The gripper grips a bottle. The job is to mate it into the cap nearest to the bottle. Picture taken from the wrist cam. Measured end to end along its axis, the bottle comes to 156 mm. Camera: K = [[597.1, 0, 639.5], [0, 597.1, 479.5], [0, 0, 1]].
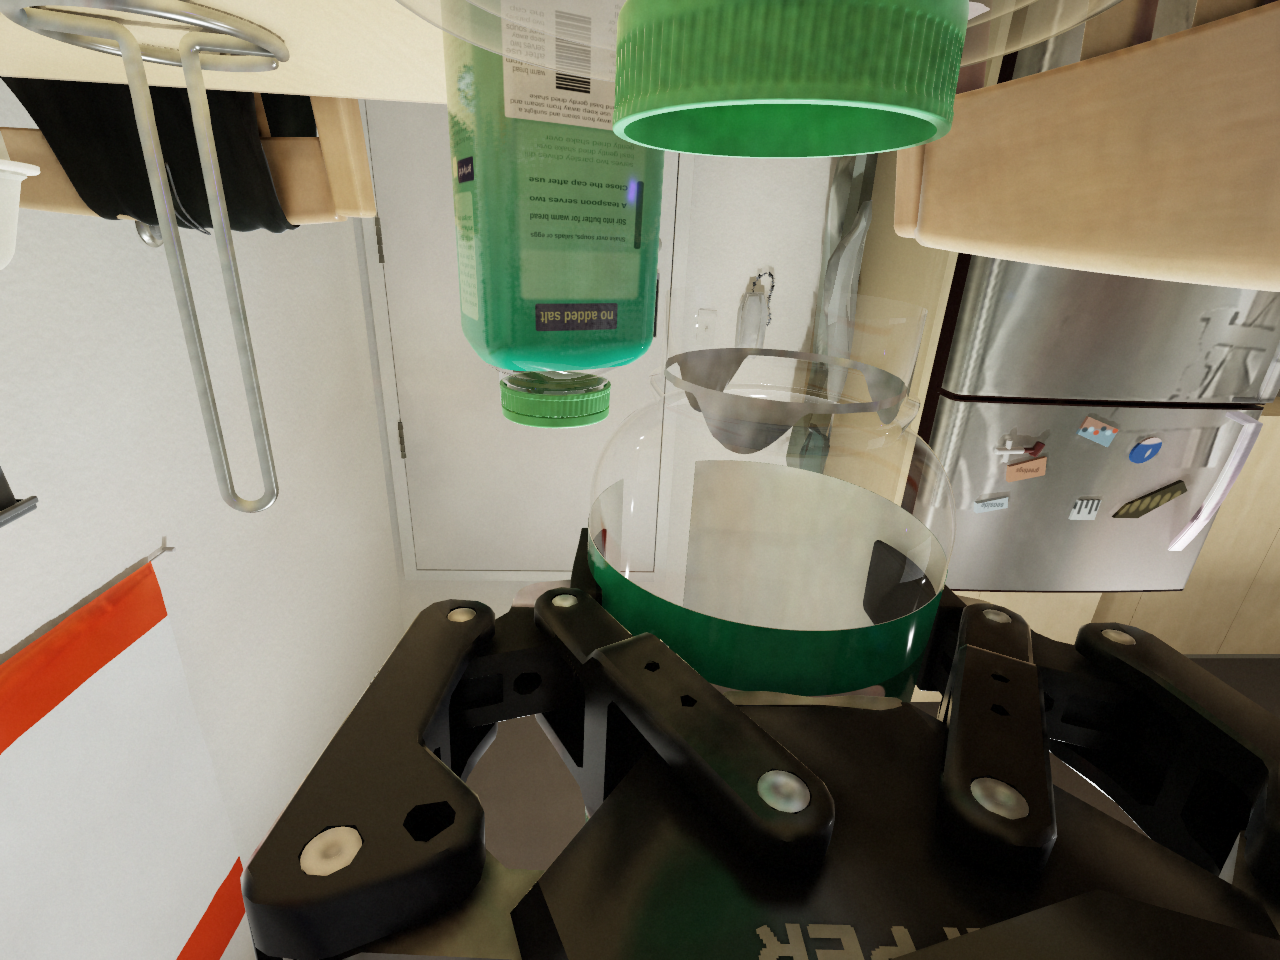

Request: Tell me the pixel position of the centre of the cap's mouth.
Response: [773, 133]
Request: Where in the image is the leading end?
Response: [791, 298]
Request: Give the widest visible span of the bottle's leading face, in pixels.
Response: 263
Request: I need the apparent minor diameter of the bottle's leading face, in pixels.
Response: 28
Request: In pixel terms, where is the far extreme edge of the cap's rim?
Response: [774, 154]
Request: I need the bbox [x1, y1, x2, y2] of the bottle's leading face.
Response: [666, 285, 928, 318]
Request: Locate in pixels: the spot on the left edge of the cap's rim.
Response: [626, 131]
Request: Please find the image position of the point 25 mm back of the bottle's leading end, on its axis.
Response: [774, 418]
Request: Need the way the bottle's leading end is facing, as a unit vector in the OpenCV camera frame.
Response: [0.04, -0.92, -0.40]
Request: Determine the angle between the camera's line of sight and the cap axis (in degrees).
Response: 82
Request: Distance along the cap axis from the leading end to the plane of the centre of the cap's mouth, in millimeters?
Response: 28.9 mm
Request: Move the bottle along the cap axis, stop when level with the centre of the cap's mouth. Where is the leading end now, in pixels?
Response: [813, 133]
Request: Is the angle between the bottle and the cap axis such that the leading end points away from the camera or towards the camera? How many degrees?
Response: 1° towards
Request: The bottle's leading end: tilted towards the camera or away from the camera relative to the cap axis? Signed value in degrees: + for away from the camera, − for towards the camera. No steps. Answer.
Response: -1
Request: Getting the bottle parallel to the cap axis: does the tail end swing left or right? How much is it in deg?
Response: 0°
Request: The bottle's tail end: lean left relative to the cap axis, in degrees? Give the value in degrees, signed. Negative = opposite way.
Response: 0
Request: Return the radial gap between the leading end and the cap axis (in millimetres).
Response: 7.2
